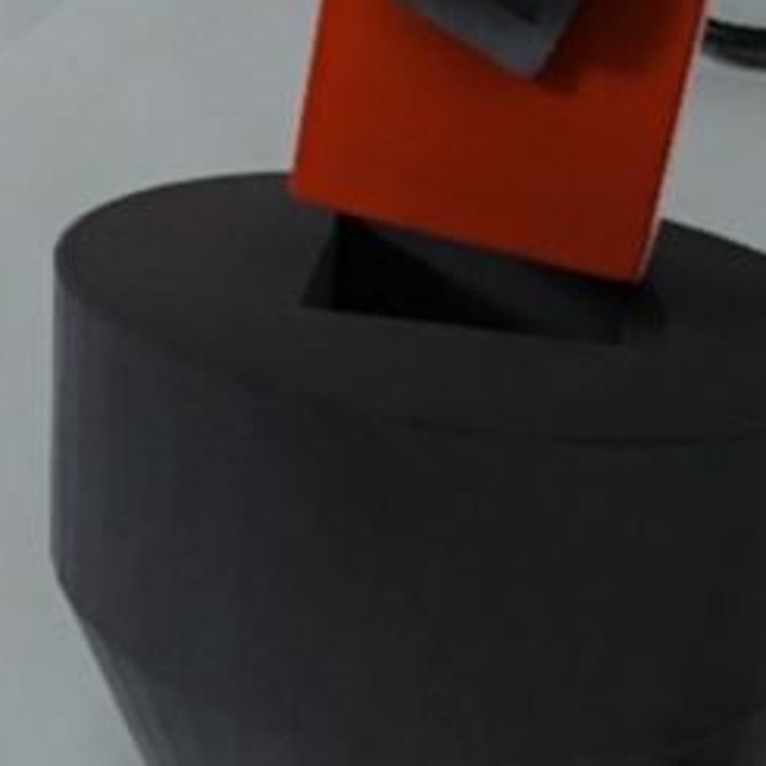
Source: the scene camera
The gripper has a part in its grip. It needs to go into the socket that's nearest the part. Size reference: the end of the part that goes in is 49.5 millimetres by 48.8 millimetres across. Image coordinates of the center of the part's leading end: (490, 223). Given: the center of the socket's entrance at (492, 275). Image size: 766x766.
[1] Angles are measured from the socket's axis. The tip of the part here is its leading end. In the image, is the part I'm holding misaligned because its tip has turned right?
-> No

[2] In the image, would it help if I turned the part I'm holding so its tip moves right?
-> Yes

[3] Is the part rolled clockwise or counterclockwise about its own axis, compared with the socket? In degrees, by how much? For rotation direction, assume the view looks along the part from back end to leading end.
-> 10 degrees clockwise

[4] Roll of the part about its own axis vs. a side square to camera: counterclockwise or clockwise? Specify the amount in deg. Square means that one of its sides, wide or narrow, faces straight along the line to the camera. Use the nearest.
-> 7 degrees clockwise

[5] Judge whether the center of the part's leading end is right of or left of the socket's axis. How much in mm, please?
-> 1.3 mm left

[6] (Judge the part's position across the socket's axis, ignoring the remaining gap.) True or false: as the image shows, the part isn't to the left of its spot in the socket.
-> False

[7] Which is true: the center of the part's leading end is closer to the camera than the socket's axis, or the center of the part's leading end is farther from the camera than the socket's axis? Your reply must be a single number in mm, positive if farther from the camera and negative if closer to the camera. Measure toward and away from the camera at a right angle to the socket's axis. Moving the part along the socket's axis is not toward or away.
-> +1.9

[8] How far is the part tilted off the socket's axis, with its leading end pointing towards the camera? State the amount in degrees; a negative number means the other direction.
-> +7

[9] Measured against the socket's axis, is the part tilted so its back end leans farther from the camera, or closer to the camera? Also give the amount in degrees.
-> 7 degrees farther
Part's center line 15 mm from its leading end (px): (511, 124)
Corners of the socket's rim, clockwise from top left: (338, 209), (641, 250), (678, 353), (299, 307)
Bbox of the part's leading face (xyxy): [285, 172, 654, 286]
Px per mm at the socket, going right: 6.7
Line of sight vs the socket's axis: 73 degrees
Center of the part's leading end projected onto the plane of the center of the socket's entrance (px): (484, 270)
